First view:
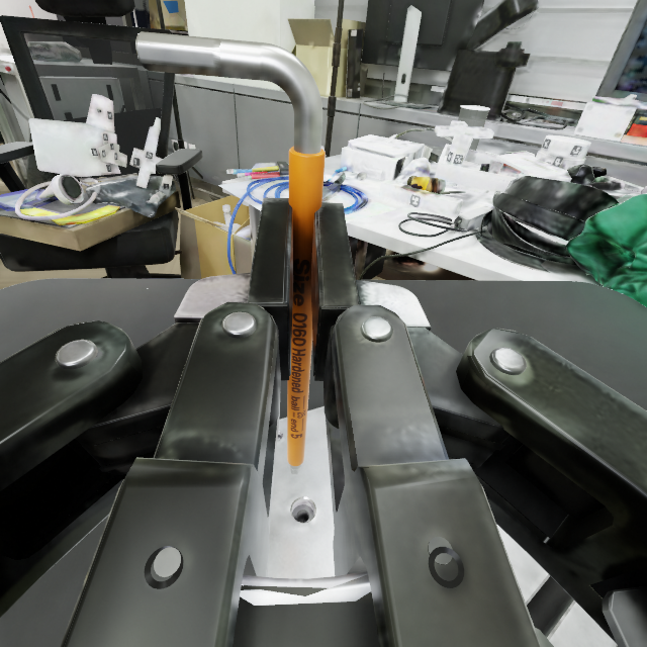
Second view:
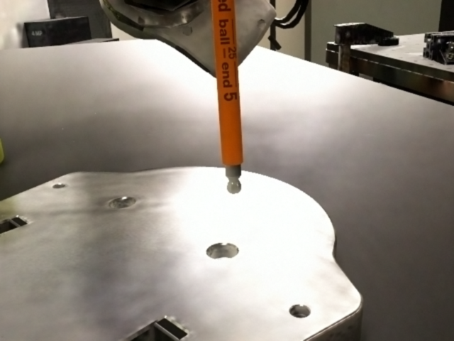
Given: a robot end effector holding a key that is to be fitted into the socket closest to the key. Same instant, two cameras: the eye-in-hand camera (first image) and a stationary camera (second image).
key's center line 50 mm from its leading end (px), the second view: [226, 53]

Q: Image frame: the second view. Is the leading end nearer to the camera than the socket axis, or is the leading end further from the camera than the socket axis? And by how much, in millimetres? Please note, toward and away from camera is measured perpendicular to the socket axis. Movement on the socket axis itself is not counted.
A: nearer, 3.8 mm

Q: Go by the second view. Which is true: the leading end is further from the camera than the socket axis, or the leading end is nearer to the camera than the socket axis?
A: nearer
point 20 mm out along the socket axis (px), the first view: [304, 488]
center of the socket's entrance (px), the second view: [222, 251]
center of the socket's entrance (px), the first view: [303, 509]

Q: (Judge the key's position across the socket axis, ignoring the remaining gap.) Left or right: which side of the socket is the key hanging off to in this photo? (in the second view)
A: right

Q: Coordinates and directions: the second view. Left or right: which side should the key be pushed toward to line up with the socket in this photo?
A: left
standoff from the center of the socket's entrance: 26.7 mm
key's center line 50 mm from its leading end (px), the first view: [297, 406]
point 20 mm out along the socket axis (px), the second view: [219, 205]
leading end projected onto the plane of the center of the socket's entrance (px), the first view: [294, 500]

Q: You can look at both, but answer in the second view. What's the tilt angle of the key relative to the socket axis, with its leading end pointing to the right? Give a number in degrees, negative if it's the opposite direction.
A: +1
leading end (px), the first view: [295, 470]
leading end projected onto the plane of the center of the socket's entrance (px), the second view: [237, 255]
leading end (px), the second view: [234, 192]

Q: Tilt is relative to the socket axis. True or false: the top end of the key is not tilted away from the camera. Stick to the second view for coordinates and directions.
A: False

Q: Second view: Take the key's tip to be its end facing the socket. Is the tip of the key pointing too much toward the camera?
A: Yes

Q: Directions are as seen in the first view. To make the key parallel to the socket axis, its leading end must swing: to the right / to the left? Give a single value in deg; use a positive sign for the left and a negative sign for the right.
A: 0

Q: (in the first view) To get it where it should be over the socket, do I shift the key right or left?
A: right

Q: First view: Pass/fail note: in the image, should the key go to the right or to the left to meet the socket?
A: To the right

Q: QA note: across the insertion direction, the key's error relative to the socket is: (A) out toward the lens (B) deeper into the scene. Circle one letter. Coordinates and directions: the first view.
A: B

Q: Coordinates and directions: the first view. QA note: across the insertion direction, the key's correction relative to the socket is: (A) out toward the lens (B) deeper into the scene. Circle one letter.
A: A
